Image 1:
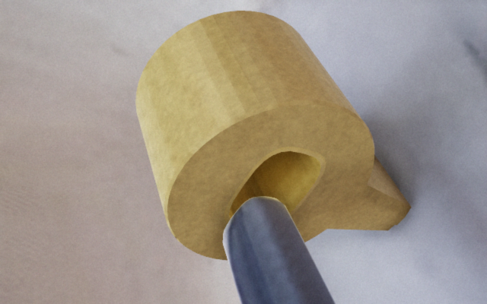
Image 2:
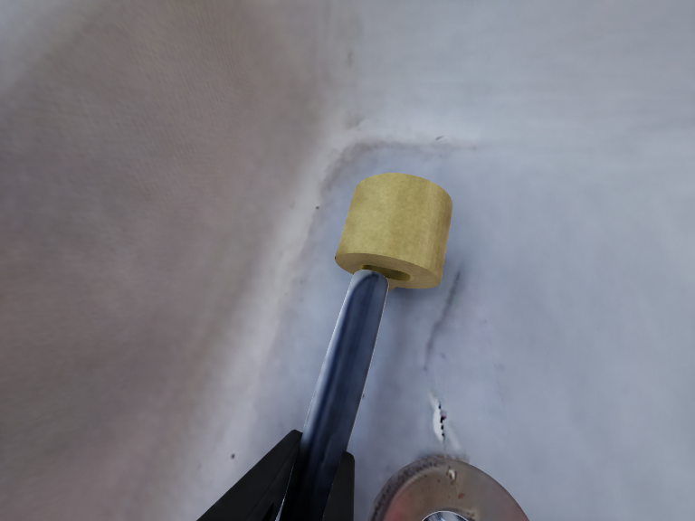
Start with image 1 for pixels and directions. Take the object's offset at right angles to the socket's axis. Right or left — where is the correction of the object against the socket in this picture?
Right

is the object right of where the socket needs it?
no

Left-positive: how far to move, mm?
-5.4 mm

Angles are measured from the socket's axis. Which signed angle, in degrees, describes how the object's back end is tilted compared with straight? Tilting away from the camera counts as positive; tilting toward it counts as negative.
+4°

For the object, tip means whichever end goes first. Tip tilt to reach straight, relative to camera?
4° away from the camera.
